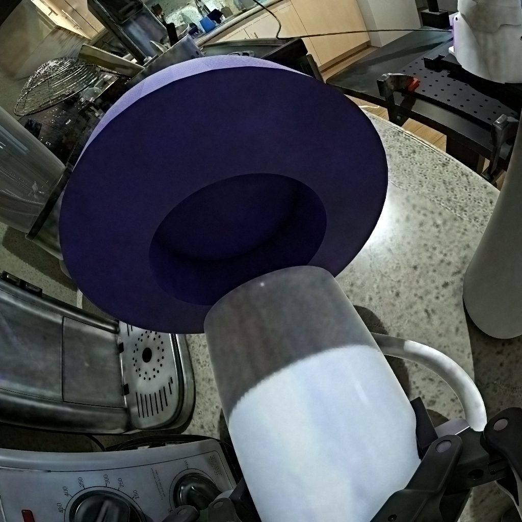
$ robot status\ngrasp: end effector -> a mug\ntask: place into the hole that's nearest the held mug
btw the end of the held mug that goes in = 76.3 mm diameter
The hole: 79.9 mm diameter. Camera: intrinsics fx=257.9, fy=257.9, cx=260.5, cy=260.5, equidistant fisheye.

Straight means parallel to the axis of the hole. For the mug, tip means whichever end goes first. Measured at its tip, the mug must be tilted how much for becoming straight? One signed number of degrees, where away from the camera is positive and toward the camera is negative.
+5°
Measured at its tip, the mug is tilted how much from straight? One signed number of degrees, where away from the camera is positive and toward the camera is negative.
-5°
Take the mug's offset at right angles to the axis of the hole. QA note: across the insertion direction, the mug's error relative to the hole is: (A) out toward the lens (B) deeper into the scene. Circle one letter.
B
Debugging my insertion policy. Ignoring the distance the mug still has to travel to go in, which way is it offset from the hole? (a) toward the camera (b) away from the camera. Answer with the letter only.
b
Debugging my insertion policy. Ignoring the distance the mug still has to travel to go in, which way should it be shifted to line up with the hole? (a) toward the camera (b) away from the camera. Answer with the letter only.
a
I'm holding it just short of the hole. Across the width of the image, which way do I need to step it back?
To the left.
